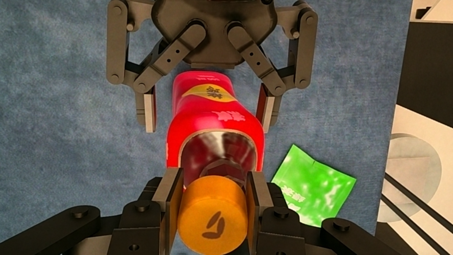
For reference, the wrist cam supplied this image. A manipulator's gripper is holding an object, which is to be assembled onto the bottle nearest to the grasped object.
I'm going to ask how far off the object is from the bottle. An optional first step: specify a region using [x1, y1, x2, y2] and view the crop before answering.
[140, 105, 290, 255]
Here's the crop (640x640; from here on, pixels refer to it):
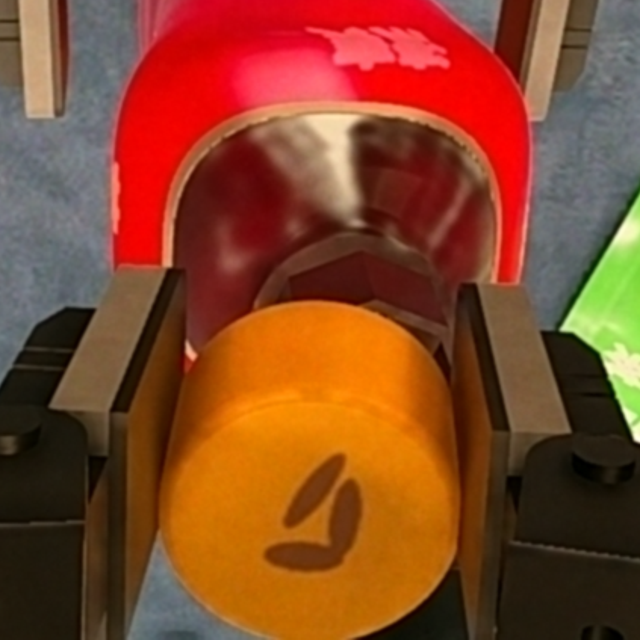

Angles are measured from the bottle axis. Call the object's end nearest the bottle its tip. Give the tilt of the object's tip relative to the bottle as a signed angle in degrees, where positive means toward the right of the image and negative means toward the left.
+6.9°

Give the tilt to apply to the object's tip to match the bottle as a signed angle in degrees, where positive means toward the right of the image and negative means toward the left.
-6.9°

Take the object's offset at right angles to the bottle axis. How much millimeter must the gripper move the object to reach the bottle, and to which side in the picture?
6.7 mm to the right

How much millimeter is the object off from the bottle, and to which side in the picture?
6.7 mm to the left

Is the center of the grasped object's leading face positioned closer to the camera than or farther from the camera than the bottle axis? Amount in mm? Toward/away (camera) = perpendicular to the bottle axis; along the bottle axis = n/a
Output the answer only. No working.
closer, 5.7 mm

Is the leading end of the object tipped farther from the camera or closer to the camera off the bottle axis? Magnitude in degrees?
closer, 0.1°

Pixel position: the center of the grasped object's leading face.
(314, 424)

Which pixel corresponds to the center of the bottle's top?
(369, 396)

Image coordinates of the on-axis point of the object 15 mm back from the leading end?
(310, 506)

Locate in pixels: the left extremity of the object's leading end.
(178, 446)

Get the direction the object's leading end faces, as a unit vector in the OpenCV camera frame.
[-0.01, -0.34, 0.94]

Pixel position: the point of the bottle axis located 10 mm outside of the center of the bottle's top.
(380, 441)

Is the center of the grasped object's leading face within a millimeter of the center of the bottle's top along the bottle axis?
no

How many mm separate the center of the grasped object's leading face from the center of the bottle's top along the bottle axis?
12.9 mm

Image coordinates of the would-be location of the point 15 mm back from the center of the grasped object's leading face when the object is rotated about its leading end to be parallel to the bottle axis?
(328, 503)

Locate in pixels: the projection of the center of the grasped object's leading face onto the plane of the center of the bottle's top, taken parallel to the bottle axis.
(305, 366)

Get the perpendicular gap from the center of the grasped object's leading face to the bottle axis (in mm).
8.8 mm
